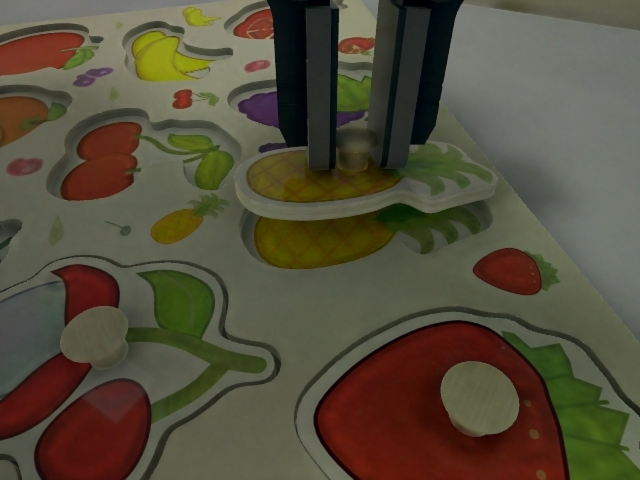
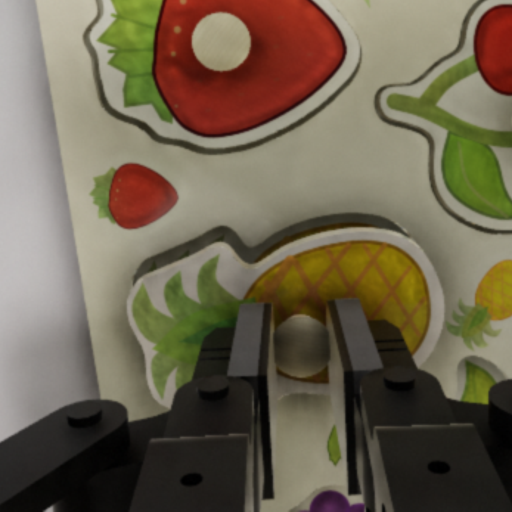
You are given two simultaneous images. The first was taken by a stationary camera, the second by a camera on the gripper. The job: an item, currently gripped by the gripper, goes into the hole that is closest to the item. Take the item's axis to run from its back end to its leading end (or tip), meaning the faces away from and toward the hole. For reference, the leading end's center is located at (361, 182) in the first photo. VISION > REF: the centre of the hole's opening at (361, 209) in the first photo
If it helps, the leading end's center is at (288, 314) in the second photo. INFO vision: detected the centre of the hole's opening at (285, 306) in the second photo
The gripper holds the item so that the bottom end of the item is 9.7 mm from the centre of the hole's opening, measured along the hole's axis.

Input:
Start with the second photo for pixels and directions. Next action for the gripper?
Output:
Swing the item's back end 3° right and 11° up in the image, pivoting on its leading end. Then guide it straight in.
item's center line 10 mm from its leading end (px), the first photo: (364, 147)
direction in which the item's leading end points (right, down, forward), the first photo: [-0.01, 0.83, 0.56]
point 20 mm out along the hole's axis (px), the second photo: (291, 322)
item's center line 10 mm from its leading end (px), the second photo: (289, 332)
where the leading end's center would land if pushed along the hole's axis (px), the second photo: (285, 307)
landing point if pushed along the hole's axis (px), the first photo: (360, 209)

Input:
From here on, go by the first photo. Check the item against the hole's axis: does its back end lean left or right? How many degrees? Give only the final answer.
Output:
right, 2°
